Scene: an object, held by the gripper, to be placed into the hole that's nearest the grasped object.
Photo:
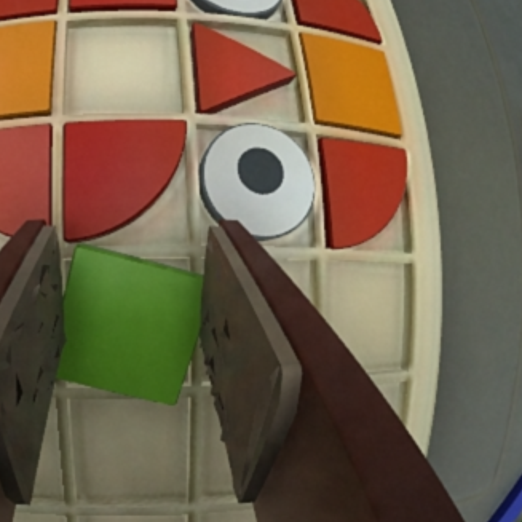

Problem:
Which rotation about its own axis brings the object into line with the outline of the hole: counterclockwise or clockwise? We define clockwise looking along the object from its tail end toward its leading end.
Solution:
Counterclockwise
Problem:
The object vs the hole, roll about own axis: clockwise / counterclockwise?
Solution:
Clockwise
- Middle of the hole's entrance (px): (126, 323)
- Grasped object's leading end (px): (128, 324)
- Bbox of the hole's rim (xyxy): [61, 256, 191, 388]
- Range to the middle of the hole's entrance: 8.1 cm
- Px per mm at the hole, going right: 4.9
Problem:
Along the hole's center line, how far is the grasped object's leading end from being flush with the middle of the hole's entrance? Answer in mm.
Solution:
Can't tell exactly when looking along the axis: about 0 to 10 mm. A look from the side would help.
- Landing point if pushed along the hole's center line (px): (128, 322)
